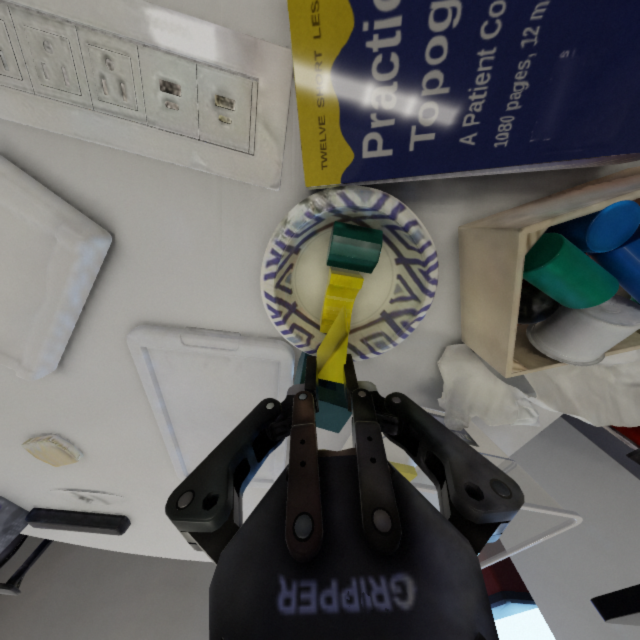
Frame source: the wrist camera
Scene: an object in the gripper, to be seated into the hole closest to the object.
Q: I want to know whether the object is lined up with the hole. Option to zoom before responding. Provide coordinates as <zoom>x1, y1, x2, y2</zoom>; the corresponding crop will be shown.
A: <zoom>240, 300, 400, 460</zoom>
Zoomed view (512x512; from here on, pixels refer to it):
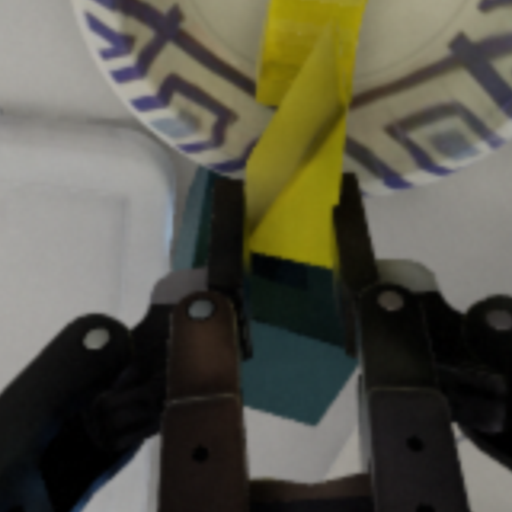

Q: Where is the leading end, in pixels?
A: [286, 213]

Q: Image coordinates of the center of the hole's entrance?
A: [263, 238]

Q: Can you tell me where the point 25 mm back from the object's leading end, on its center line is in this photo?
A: [324, 161]

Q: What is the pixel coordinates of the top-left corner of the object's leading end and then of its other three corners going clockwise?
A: [245, 161], [325, 181], [331, 269], [241, 250]

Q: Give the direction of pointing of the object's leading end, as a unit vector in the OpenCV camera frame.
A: [-0.35, 0.68, 0.65]

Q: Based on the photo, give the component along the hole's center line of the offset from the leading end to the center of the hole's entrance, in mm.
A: 18

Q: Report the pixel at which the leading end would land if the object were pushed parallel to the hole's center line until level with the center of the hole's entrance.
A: [262, 259]

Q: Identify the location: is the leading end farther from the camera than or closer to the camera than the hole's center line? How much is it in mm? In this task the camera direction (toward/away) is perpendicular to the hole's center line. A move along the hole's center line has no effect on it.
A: 8 mm closer

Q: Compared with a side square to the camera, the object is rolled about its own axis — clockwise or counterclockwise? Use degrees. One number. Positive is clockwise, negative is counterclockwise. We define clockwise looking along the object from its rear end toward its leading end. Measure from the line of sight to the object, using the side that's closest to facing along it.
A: -31

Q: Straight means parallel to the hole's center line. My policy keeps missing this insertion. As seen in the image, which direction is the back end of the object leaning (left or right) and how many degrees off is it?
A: Right, 5 degrees

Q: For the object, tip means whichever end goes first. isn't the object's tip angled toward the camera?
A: no

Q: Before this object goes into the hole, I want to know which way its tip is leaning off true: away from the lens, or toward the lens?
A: Away from the lens
